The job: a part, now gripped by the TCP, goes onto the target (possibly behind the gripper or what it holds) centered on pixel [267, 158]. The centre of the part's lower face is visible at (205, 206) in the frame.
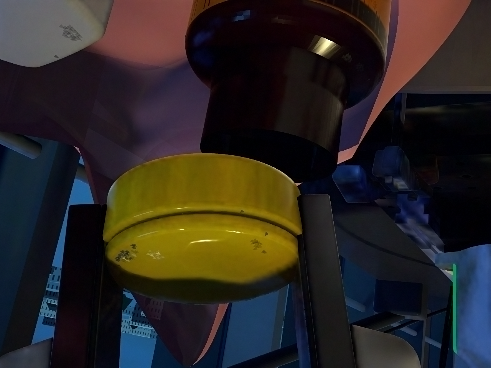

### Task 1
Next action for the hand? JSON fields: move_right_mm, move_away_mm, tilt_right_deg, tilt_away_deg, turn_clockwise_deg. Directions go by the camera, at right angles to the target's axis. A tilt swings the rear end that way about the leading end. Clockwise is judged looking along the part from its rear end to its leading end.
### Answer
{"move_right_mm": 11.6, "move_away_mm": 6.8, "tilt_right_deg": -10, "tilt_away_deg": 13, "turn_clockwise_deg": 0}
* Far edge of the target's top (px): (261, 180)
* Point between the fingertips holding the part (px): (204, 216)
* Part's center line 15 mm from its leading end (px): (205, 274)
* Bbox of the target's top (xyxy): [200, 127, 337, 183]
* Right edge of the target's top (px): (336, 170)
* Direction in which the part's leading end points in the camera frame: [-0.03, -0.86, 0.51]
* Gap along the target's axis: 16 mm
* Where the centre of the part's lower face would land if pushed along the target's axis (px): (218, 138)
